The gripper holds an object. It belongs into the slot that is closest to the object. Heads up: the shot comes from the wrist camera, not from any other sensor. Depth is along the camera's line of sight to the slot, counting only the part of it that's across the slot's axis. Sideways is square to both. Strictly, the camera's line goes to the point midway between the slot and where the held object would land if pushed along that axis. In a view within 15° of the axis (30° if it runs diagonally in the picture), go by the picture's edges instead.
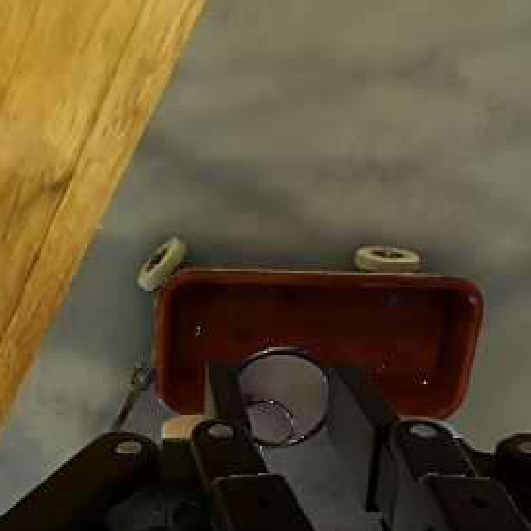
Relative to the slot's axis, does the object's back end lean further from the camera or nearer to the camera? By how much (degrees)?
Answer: further, 2°
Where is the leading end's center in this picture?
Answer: (275, 396)
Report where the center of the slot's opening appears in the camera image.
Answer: (316, 350)
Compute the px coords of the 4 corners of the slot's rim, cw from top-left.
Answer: (166, 280), (480, 288), (454, 416), (163, 408)
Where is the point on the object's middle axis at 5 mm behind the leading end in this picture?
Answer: (278, 406)
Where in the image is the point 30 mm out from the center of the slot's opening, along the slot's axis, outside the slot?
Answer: (340, 395)
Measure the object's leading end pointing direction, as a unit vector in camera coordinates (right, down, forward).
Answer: [0.00, -0.38, 0.93]
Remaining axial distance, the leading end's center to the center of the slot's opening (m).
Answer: 0.0279 m
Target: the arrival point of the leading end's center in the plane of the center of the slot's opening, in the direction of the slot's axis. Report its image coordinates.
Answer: (261, 354)
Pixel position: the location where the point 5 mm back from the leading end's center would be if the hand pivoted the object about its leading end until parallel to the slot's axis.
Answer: (277, 405)
